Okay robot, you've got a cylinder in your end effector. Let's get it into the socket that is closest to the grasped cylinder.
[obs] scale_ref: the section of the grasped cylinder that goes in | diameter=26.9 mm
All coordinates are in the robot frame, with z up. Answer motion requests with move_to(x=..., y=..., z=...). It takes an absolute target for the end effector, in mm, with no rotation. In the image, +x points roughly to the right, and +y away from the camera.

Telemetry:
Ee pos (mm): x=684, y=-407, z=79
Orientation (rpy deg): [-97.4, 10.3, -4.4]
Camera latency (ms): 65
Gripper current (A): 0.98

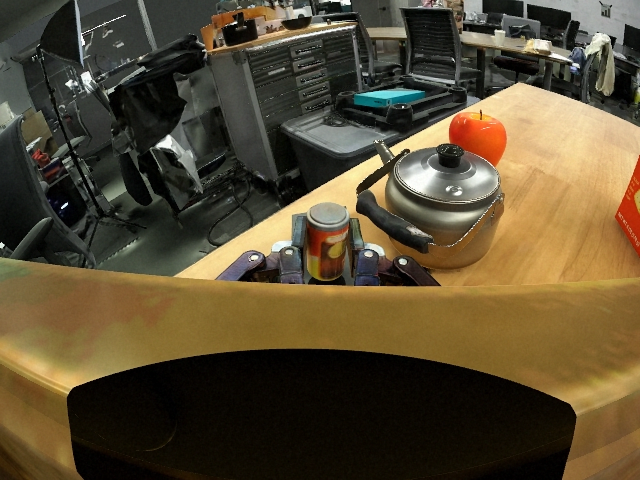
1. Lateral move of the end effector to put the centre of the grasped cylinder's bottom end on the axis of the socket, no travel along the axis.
move_to(x=683, y=-420, z=79)
